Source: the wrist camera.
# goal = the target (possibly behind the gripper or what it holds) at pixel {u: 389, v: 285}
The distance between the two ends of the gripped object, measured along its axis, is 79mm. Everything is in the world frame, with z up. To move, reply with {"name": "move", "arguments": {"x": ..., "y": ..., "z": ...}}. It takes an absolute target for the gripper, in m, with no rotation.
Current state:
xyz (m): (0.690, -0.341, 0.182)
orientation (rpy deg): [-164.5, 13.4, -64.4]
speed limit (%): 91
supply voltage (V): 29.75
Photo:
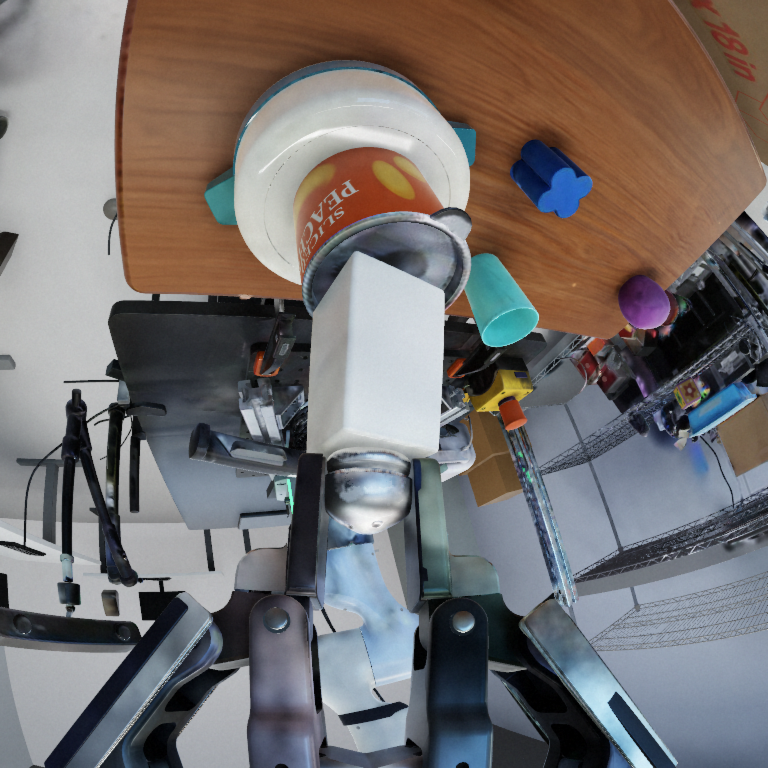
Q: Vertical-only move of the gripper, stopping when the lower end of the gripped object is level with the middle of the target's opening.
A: {"name": "move", "arguments": {"x": 0.690, "y": -0.341, "z": 0.176}}
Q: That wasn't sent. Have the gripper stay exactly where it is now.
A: {"name": "move", "arguments": {"x": 0.690, "y": -0.341, "z": 0.182}}
